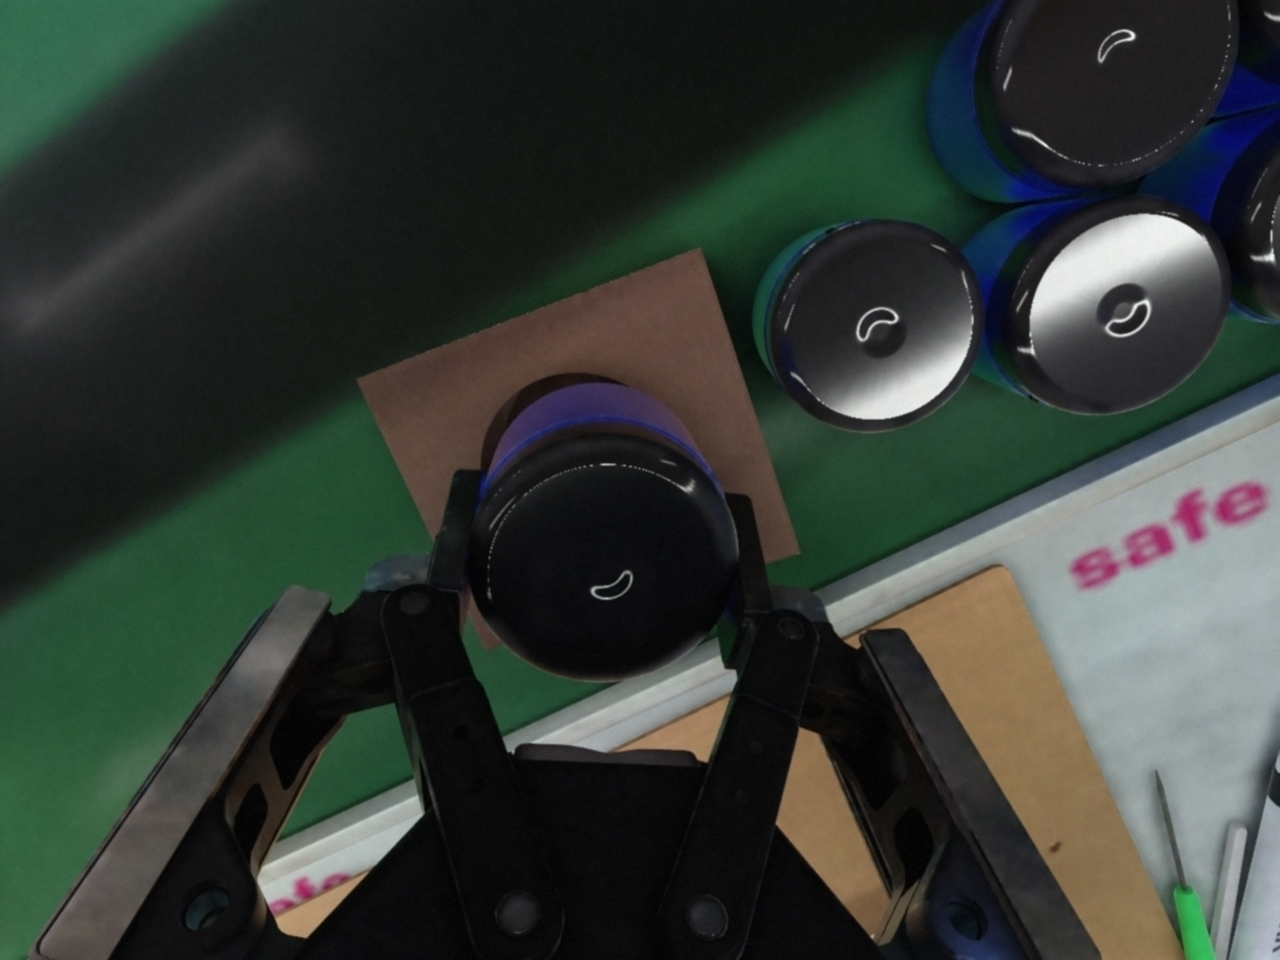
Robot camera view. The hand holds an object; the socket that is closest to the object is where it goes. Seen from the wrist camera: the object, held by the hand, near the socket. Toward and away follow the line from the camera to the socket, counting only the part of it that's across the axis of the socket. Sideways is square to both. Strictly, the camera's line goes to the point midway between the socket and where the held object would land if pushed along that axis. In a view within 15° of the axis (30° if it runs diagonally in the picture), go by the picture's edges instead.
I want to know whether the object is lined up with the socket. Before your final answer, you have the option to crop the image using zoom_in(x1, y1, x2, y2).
zoom_in(380, 150, 870, 640)
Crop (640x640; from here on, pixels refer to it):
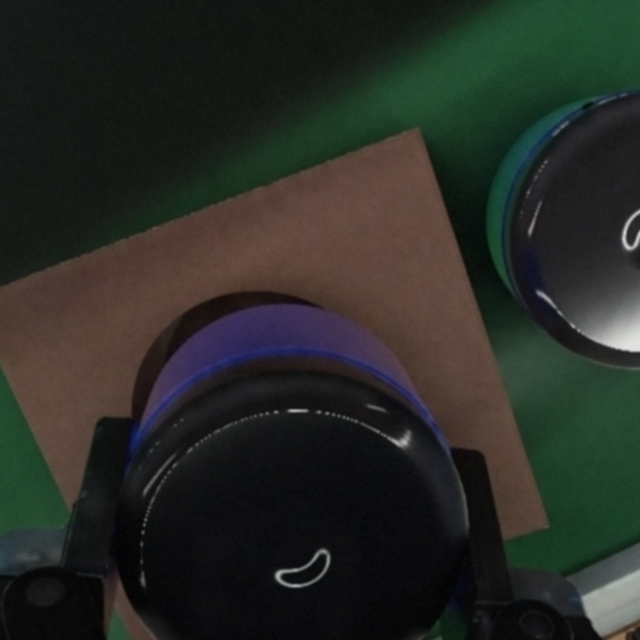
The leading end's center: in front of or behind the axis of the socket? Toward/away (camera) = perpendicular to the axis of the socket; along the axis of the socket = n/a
In front
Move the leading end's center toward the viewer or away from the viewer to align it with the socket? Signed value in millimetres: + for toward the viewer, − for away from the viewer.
-3.2
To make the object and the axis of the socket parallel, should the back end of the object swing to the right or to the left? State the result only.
Left
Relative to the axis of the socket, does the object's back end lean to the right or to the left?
Right
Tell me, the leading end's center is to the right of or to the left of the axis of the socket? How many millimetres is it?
6.4 mm right
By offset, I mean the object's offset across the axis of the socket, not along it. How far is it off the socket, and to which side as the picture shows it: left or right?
6.4 mm to the right
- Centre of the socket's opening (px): [261, 421]
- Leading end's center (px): [284, 440]
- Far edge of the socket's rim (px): [216, 532]
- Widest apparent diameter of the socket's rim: 263 px
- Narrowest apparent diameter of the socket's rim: 247 px
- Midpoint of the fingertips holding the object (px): [290, 453]
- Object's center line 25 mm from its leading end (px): [288, 485]
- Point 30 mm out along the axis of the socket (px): [241, 465]
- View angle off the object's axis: 20°
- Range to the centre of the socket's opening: 21.8 cm
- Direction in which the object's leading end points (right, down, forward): [-0.09, -0.33, 0.94]
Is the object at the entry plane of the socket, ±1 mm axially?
No
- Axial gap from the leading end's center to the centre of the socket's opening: 15.4 mm
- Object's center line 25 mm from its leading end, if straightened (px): [270, 481]
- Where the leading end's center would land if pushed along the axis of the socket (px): [291, 419]
